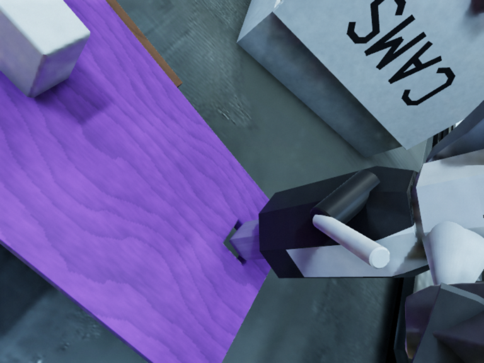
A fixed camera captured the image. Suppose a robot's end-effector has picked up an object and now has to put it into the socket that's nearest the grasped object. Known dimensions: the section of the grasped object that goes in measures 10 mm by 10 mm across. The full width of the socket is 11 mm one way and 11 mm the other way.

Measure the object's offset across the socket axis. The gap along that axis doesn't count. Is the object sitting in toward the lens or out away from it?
in

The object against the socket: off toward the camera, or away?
toward the camera

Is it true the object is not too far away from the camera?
Yes

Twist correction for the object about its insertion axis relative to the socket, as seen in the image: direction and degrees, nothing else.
counterclockwise 6°

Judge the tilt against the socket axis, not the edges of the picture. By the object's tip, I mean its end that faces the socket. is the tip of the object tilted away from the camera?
no

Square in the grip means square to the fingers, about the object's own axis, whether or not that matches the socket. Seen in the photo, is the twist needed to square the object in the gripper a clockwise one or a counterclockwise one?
It's a counterclockwise twist.
